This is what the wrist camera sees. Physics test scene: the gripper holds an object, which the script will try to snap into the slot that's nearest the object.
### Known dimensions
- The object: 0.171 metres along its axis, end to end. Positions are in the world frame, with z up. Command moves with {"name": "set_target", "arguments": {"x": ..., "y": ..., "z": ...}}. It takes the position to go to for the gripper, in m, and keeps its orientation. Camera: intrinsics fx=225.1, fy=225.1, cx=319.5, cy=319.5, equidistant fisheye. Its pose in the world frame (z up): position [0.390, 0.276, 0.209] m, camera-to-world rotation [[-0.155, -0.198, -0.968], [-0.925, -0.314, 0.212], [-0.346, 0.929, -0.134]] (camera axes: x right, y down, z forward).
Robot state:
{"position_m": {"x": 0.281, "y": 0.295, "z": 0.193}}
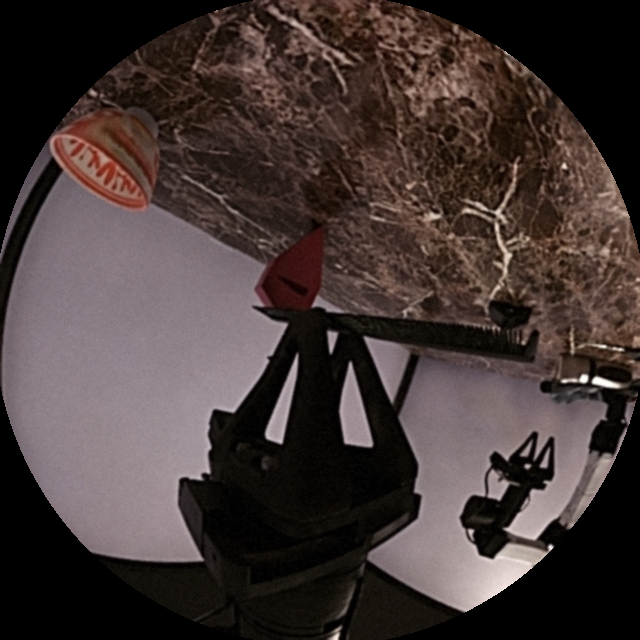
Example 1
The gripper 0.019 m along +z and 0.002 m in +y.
{"name": "set_target", "arguments": {"x": 0.281, "y": 0.297, "z": 0.212}}
